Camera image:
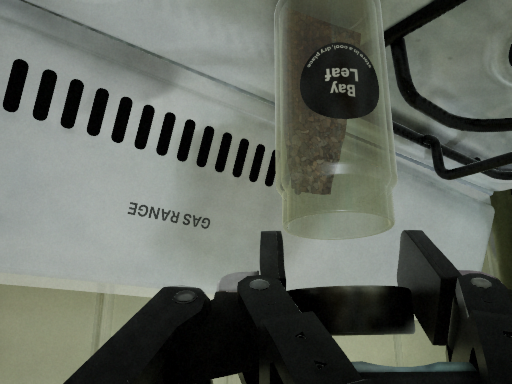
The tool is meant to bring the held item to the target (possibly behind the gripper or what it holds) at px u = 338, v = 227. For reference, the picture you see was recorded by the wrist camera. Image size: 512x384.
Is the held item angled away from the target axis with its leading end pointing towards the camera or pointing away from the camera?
towards
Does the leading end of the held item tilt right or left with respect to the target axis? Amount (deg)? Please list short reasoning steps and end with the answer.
Leading end at (342, 291)
10 mm back along its center line: (345, 322)
If it were straight, that would be at (344, 322)
The difference has a component of 0.6 px right
At about 3.09 px/mm, that's 0.6 / 3.09 = 0.2 mm
Its rear end leans asin(0.2 / 10) = 1° that way, so its leading end points left
So: 1° left
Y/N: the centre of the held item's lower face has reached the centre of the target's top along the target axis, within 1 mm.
no
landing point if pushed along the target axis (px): (339, 229)
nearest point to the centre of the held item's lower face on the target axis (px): (341, 290)
